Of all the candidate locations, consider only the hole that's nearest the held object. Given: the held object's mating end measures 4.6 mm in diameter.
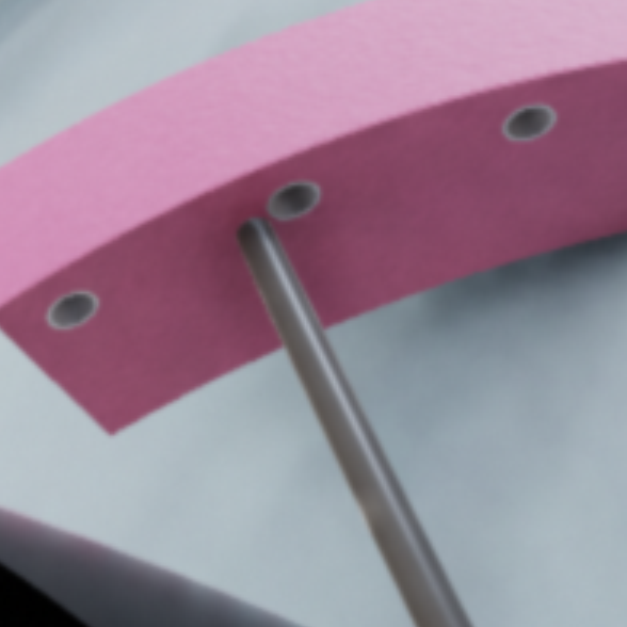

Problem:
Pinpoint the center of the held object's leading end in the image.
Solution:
x=250, y=225
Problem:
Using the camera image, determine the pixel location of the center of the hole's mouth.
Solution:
x=293, y=200
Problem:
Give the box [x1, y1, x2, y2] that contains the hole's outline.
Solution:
[270, 184, 316, 216]
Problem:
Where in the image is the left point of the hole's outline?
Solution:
x=270, y=209
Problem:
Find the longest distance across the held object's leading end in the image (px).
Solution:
38 px
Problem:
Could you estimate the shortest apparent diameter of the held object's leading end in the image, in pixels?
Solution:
21 px
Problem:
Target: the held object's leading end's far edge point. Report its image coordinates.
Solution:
x=254, y=235
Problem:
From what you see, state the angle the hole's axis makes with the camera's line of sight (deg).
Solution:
44°
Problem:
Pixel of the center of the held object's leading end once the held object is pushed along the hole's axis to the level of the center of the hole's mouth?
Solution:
x=249, y=221
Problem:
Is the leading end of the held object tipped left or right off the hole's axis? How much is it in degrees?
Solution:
Left, 5°
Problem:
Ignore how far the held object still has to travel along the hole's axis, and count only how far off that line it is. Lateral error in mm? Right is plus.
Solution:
-5.6 mm
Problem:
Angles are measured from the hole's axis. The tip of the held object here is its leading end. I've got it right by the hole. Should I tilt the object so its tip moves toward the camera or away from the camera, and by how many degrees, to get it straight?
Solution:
Tip away from the camera, 4°
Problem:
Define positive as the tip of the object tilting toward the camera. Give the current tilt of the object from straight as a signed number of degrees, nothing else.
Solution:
4
